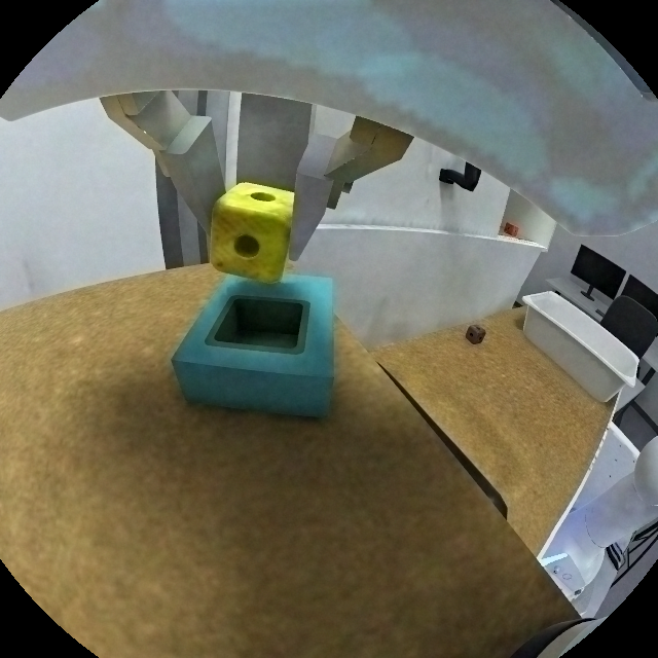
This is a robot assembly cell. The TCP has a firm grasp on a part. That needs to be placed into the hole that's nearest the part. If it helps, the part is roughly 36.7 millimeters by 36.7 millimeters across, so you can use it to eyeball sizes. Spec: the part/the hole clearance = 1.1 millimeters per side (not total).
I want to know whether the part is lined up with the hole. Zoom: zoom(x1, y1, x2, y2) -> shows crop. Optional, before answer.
zoom(130, 110, 350, 330)
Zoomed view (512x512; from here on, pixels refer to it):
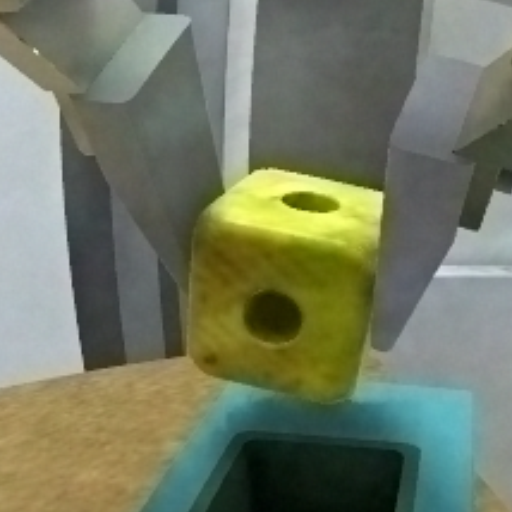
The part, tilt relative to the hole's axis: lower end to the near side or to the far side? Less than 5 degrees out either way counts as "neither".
Far side
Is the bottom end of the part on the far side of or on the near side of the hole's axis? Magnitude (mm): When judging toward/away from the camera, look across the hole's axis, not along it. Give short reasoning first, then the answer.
Lower end at (287,350), hole at (307,489)
Gap along the axis ≈ 21.7 mm
Pushed straight in, it lands at (290,433)
Its miss has a component of 56.5 px to the far side
Scale that way ≈ 2.29 px/mm
Offset = 56.5 / 2.29 = 24.7 mm
Final answer: 24.7 mm to the far side
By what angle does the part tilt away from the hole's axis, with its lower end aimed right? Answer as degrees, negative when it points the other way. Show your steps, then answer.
Lower end at (287,350)
30 mm back along its center line: (306,230)
If it were straight, that would be at (287,221)
The difference has a component of 18.9 px right
At about 4.8 px/mm, that's 18.9 / 4.8 = 3.9 mm
Its tail end leans asin(3.9 / 30) = 7° that way, so its lower end points left
Final answer: -7
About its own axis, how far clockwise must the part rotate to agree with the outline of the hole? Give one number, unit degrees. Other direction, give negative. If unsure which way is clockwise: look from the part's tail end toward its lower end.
-1
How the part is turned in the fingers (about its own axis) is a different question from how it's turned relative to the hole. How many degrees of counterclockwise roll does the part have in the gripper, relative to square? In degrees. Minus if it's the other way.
2
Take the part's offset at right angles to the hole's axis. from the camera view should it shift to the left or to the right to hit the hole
to the right
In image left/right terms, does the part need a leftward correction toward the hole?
No
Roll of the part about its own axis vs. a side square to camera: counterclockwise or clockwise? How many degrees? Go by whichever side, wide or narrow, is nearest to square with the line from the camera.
12 degrees clockwise
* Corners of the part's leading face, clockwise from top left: (241,300), (376,331), (346,414), (185,375)
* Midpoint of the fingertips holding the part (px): (300,293)
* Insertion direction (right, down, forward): [-0.10, 0.81, 0.58]
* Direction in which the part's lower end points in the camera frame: [-0.27, 0.68, 0.68]
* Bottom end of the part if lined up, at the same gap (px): (304,397)
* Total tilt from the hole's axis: 13 degrees
